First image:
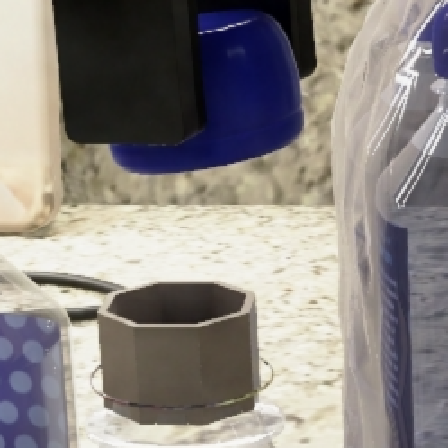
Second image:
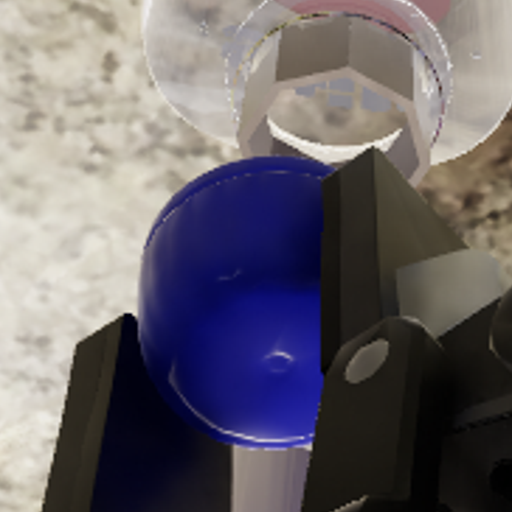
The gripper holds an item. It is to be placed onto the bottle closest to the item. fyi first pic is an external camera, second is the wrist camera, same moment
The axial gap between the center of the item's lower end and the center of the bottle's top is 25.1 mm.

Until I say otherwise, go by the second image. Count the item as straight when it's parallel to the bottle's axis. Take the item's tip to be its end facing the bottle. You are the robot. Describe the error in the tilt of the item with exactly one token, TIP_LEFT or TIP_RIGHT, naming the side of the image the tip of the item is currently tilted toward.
TIP_LEFT

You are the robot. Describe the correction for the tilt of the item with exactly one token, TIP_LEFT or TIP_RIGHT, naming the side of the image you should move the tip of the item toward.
TIP_RIGHT

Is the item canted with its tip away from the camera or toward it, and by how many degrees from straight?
Tip toward the camera, 4°

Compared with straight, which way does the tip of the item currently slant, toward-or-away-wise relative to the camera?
Toward the camera
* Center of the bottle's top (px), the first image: (176, 302)
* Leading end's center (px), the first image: (209, 149)
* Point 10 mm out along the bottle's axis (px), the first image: (172, 244)
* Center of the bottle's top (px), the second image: (334, 153)
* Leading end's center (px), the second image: (270, 253)
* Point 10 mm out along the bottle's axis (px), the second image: (331, 192)
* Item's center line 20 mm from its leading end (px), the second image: (277, 364)
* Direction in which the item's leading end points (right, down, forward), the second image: [-0.10, -0.45, 0.89]
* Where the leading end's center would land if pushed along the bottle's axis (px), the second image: (282, 149)
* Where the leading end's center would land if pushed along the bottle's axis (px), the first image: (217, 296)

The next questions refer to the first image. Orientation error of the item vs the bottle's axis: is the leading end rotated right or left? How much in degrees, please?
Right, 7°

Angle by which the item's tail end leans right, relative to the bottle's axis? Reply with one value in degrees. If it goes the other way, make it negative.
-7
